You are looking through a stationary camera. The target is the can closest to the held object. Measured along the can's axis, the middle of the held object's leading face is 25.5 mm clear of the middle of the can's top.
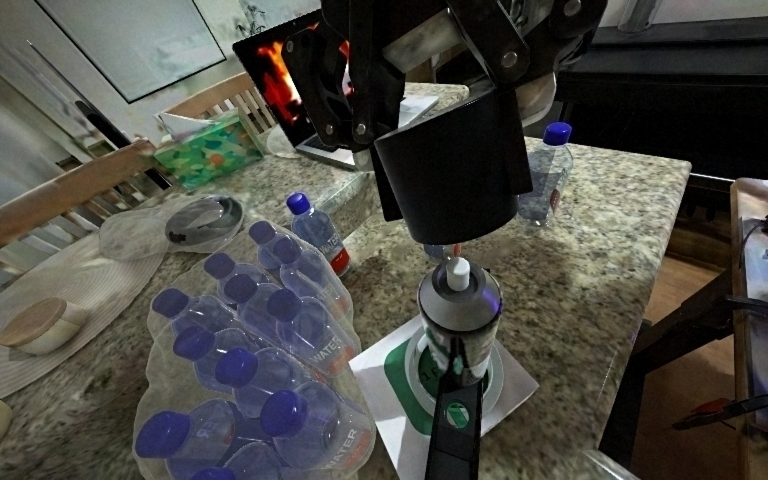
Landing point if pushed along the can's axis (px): (460, 249)
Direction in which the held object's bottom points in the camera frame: [0.38, 0.84, 0.39]

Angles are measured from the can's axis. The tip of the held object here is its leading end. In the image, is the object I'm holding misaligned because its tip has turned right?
Yes

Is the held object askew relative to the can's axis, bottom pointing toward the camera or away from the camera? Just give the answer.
Toward

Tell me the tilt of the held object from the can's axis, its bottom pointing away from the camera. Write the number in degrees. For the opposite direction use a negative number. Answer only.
-20
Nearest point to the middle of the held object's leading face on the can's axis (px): (457, 232)

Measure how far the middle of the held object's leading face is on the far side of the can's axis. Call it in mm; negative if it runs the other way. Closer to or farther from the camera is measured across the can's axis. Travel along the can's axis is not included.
10.6

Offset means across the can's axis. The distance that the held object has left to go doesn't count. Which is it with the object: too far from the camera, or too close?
Too far from the camera, 10.6 mm.
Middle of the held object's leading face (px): (460, 216)
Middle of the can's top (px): (457, 265)
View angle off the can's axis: 35 deg
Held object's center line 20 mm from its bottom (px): (448, 178)
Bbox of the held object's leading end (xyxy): [410, 192, 519, 246]
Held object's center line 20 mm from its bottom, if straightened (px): (460, 183)
